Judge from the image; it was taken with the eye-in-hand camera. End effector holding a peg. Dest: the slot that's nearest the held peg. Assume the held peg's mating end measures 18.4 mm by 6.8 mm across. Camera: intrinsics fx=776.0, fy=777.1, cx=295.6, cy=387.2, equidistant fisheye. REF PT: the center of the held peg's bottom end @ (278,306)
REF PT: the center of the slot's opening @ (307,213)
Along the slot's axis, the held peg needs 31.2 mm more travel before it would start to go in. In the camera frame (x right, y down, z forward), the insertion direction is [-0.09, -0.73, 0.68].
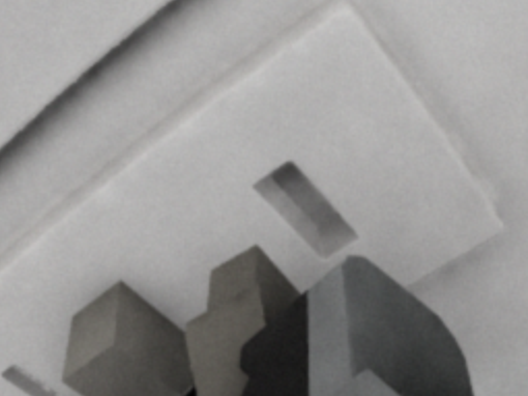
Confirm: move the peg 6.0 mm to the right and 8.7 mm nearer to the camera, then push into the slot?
No. That move goes the wrong way. Tilt the peg's tail end 4 deg to the right, pivoting on its leading end. Turn it 3 deg anticlockwise, as seen from its tail end. Shift the peg 6.0 mm to the right and 8.7 mm further from the camera. Then guide it straight in.
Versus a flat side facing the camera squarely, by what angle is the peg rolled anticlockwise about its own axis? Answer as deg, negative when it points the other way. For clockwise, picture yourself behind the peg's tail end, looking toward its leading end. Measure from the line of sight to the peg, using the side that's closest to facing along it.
34
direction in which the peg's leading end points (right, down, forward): [-0.02, -0.73, 0.68]
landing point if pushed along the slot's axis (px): (263,173)
